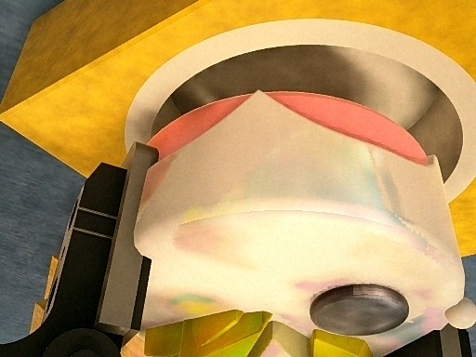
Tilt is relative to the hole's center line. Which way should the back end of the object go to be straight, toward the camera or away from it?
Away from the camera, by 3°.
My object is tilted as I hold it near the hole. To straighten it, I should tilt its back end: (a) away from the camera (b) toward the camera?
a
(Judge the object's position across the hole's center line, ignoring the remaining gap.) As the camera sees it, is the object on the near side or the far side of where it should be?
the far side
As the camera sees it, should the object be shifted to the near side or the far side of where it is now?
the near side
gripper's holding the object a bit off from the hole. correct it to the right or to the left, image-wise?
to the right
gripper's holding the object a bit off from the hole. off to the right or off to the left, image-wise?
to the left
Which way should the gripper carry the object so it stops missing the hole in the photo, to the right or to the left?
It should carry it to the right.
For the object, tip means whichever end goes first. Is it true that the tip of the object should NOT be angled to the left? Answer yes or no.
yes
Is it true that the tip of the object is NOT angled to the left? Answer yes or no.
no
